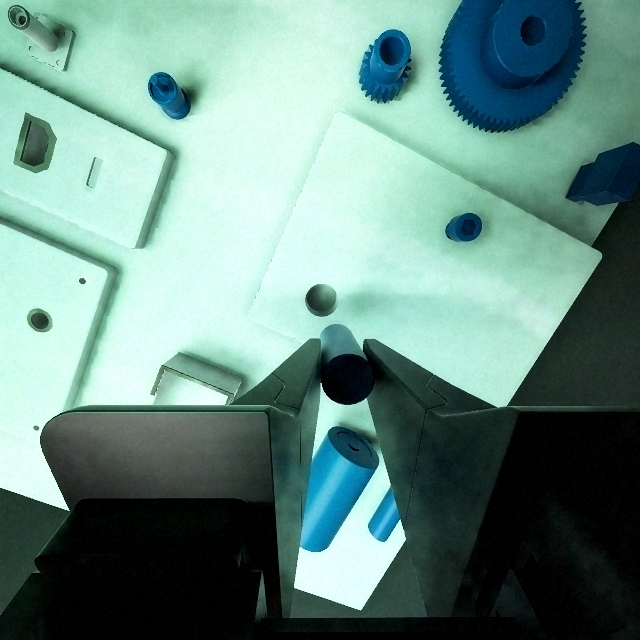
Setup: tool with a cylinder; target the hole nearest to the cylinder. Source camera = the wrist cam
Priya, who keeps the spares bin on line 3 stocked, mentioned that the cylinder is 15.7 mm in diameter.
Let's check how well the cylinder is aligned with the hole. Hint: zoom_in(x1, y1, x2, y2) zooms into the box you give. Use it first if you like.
zoom_in(260, 250, 420, 410)
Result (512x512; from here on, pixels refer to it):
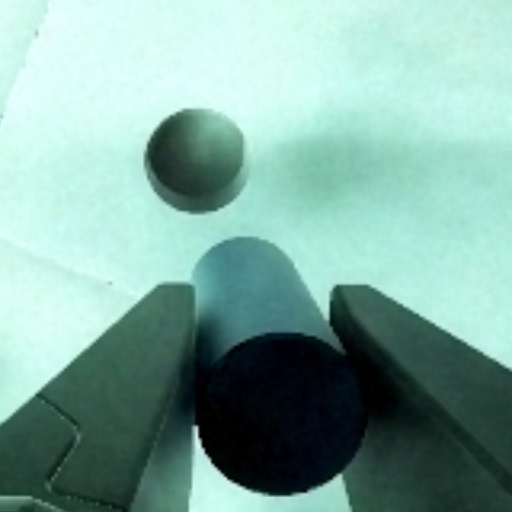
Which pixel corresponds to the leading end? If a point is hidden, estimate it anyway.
(244, 291)
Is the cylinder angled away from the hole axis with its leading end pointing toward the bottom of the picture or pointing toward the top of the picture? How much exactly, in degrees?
down, 2.9°
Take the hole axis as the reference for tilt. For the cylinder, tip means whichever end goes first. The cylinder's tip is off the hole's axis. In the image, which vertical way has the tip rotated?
Down
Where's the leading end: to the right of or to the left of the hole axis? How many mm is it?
right, 6 mm
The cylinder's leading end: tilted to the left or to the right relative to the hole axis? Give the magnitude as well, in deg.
right, 0.5°
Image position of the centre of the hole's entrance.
(198, 161)
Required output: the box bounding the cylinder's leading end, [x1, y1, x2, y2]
[188, 236, 300, 345]
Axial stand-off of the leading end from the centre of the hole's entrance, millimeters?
Can't tell exactly from nearly end-on: roughly 15 to 32 mm. A side view would settle it.
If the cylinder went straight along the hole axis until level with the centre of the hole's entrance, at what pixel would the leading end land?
(233, 253)
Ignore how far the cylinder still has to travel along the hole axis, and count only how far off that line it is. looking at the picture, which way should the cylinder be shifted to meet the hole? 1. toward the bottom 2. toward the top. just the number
2
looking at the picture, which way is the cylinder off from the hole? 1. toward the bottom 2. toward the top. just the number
1
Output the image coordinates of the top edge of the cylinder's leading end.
(244, 235)
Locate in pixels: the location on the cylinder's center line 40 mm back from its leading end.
(272, 384)
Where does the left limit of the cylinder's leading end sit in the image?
(188, 291)
